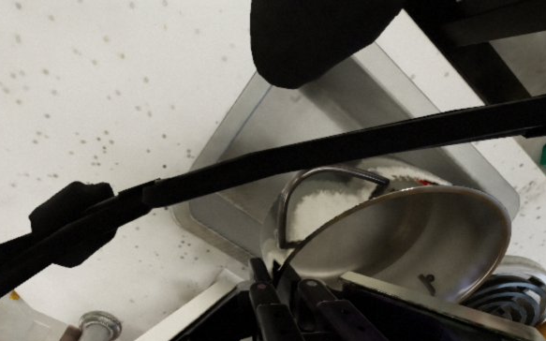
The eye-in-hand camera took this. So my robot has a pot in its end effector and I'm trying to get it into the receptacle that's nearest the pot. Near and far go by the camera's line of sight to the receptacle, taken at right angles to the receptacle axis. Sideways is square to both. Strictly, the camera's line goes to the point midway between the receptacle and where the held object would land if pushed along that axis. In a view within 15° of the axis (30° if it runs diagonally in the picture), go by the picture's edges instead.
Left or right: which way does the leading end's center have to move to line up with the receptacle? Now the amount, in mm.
Right, 10.9 mm
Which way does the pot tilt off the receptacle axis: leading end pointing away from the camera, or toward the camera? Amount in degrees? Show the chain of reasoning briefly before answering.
Leading end at [334, 222]
50 mm back along its center line: [370, 270]
If it were straight, that would be at [368, 260]
The difference has a component of 10.3 px away from the camera
At about 1.3 px/mm, that's 10.3 / 1.3 = 7.9 mm
Its rear end leans asin(7.9 / 50) = 9° that way, so its leading end points toward the camera
Answer: Toward, 9°
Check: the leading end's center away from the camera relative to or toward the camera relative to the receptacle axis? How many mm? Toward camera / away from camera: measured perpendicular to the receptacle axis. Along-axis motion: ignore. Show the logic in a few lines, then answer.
Leading end at [334, 222], receptacle at [343, 211]
Gap along the axis ≈ 24.0 mm
Pushed straight in, it lands at [322, 210]
Its miss has a component of 14.8 px toward the camera
Scale that way ≈ 1.01 px/mm
Offset = 14.8 / 1.01 = 14.7 mm
Answer: Toward, 14.7 mm
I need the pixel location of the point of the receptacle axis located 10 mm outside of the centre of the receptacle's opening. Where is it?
[349, 217]
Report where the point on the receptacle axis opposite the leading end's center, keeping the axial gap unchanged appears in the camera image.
[357, 224]
